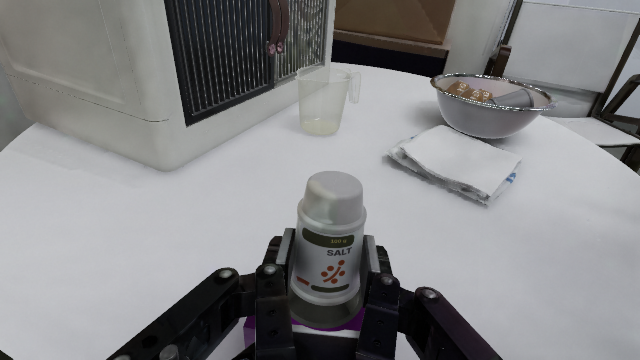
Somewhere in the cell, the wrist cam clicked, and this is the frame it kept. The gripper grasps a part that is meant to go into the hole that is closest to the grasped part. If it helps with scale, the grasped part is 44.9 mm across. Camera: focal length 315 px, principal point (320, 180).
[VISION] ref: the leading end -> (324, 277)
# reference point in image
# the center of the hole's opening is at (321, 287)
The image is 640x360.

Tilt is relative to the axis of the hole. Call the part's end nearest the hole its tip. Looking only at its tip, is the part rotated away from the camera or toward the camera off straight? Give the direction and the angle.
Toward the camera, 7°

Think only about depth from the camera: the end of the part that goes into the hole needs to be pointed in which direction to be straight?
Away from the camera

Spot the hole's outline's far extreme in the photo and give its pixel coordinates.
(324, 258)

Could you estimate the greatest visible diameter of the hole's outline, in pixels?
78

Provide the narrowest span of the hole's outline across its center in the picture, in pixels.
65

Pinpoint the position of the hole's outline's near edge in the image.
(316, 323)

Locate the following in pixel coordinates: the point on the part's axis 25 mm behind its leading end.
(327, 245)

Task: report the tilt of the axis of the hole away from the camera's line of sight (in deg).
38

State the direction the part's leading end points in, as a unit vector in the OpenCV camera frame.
[-0.08, 0.89, 0.45]

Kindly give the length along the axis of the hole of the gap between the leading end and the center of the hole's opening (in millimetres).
9

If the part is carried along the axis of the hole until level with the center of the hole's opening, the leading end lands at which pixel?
(322, 287)

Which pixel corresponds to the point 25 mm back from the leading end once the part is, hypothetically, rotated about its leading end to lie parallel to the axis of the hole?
(327, 249)

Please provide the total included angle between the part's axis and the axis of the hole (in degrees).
7
